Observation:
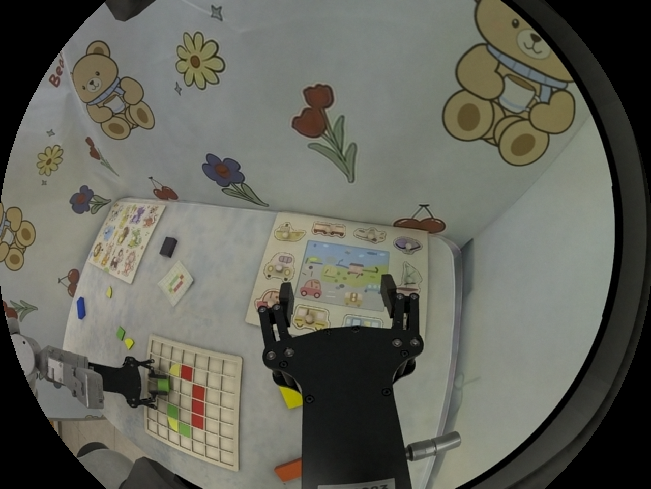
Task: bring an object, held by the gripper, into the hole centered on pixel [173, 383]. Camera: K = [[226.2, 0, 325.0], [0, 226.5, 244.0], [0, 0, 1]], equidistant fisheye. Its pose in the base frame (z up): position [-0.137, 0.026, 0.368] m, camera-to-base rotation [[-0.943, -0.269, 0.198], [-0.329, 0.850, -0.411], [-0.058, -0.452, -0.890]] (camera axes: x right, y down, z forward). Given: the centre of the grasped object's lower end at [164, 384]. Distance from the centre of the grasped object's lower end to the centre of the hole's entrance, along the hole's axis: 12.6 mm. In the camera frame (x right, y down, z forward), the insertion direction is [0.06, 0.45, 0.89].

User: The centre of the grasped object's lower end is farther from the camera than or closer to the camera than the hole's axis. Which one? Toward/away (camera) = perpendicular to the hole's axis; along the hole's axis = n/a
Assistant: Farther

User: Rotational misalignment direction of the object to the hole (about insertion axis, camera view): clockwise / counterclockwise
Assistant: counterclockwise

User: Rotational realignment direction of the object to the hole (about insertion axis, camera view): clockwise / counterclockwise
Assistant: clockwise

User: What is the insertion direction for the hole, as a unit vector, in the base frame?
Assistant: [0.00, 0.00, -1.00]

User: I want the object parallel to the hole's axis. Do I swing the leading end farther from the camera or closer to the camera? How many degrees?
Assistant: Hard to tell from this view: probably between 16° closer and 12° farther. I'd look again from closer, or from another side.

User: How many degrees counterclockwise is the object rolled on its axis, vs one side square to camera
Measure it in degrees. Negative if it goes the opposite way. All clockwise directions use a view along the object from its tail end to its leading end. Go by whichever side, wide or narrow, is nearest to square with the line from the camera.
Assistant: -9

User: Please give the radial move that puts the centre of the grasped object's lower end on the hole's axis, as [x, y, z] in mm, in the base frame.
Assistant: [-11.2, -8.9, 0.0]

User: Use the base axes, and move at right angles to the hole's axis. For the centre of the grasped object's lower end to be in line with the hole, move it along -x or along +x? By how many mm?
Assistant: -x, 11.2 mm

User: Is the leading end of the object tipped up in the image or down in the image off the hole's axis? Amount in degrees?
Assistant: Unclear from this view: probably between 12° up and 17° down. A closer look or another angle would help.

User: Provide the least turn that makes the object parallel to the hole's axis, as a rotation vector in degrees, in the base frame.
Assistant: [-4, 5, 0]
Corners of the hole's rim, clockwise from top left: [168, 375], [179, 379], [178, 392], [168, 388]
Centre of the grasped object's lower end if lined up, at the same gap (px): [169, 384]
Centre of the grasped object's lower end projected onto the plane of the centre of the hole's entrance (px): [168, 384]
